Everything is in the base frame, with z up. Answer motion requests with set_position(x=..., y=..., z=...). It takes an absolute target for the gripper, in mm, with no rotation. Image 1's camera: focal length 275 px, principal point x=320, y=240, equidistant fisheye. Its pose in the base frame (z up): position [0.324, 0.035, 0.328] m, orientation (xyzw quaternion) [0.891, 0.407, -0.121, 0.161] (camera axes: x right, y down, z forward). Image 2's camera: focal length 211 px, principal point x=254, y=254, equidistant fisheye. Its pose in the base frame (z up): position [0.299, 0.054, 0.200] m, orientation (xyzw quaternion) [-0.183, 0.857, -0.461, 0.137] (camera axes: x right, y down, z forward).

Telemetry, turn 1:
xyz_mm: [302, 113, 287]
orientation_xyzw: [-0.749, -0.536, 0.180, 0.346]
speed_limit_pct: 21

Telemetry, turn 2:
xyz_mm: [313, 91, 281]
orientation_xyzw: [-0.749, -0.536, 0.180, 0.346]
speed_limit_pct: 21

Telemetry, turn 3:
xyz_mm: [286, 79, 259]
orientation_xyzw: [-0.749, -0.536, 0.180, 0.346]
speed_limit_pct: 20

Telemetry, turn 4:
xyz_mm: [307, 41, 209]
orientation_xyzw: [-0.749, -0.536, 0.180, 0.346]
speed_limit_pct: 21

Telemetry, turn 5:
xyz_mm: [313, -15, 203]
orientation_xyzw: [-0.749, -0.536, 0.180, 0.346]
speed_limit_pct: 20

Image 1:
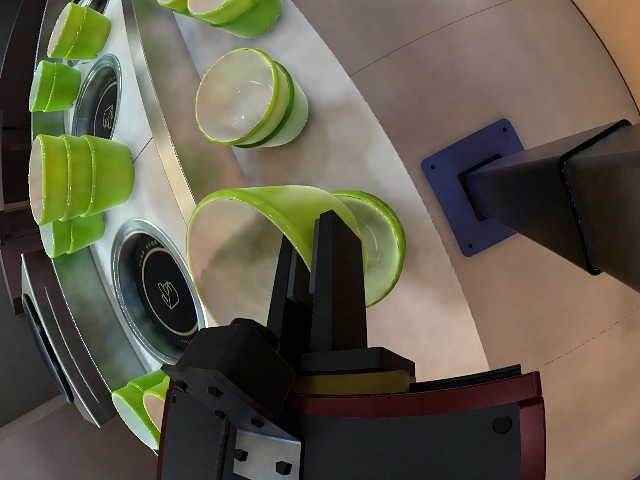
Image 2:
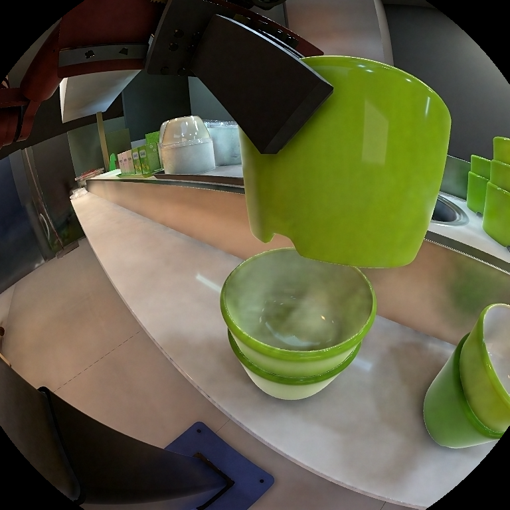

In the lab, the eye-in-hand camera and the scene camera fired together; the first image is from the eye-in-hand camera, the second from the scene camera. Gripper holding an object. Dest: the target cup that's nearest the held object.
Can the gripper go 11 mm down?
set_position(x=313, y=-15, z=192)
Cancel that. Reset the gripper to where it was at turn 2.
set_position(x=313, y=91, z=281)
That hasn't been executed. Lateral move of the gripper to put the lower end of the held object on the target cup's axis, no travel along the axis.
set_position(x=331, y=-18, z=203)
